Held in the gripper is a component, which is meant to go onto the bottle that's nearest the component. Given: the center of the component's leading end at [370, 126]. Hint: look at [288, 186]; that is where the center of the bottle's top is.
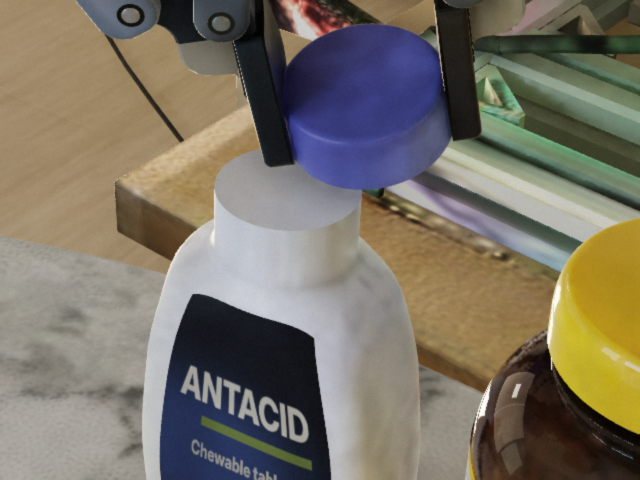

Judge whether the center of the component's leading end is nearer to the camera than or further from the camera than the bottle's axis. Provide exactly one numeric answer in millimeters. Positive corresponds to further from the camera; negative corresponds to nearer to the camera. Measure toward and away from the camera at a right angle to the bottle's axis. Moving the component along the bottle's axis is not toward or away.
+6
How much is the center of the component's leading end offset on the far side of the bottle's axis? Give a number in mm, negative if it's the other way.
+6
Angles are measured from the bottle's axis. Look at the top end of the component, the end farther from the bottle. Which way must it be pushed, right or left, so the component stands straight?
Right
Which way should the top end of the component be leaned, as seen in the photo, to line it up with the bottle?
Right
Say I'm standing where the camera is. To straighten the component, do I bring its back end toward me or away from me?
Away
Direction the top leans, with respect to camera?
Toward the camera.
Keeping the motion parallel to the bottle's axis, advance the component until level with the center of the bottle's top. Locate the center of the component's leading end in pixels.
[367, 177]
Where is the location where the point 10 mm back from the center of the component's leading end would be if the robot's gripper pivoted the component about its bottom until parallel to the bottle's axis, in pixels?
[373, 89]
